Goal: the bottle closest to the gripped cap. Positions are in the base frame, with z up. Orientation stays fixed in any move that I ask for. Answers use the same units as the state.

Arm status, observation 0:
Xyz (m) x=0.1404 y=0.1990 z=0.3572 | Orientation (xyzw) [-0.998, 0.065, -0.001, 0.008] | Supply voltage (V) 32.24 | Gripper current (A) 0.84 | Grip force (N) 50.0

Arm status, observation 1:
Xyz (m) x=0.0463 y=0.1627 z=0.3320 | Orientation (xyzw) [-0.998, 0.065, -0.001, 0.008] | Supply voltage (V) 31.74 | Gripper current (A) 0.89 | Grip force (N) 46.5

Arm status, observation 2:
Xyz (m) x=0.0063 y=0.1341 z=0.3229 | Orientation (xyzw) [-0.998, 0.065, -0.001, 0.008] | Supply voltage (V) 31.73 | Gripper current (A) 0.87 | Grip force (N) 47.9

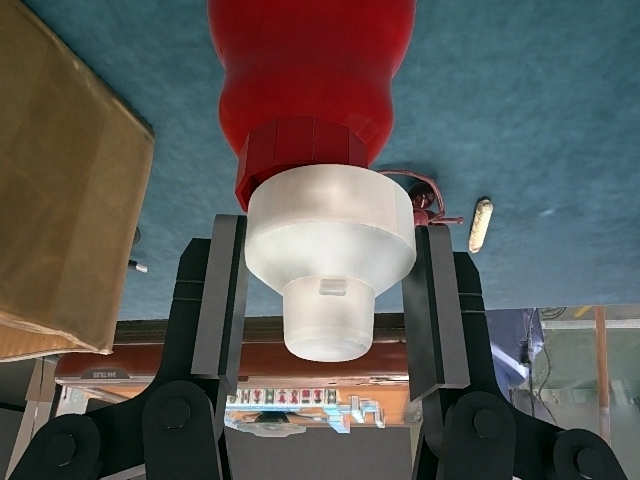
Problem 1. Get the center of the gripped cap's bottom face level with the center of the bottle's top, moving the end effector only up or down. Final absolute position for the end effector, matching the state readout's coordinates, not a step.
x=0.0063 y=0.1341 z=0.3177
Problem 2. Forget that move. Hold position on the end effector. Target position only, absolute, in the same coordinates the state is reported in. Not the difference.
x=0.0063 y=0.1341 z=0.3229
